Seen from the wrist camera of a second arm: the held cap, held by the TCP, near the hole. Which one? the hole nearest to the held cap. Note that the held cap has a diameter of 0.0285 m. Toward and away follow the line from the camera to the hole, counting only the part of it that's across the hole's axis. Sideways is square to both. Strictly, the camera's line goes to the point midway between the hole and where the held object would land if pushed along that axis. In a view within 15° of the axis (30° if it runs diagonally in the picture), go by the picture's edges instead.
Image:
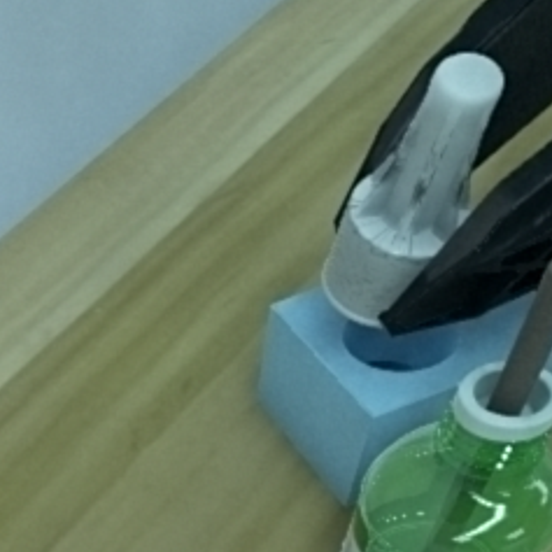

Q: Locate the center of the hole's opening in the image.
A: [400, 334]

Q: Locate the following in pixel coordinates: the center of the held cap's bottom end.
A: [379, 283]

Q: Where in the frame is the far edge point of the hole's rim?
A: [410, 300]

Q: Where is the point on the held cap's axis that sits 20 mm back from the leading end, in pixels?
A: [417, 197]

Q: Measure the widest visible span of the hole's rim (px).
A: 118

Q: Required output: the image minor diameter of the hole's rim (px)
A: 72

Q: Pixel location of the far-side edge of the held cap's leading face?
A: [392, 243]

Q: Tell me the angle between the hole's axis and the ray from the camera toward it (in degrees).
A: 58

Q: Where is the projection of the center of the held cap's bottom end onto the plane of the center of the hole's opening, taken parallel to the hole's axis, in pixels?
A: [364, 339]

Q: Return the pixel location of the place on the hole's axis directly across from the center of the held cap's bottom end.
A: [417, 278]

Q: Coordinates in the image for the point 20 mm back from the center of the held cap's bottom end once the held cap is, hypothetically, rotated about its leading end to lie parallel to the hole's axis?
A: [404, 189]

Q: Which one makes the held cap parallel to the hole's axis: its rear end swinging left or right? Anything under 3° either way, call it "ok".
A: Left

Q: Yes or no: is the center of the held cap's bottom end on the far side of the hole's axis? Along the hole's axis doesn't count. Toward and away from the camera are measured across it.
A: No

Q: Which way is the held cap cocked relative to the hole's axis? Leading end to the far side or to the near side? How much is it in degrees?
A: 6° to the far side

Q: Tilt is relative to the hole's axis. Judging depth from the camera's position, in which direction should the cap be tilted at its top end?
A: Away from the camera's position

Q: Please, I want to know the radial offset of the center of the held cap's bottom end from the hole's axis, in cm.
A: 0.92
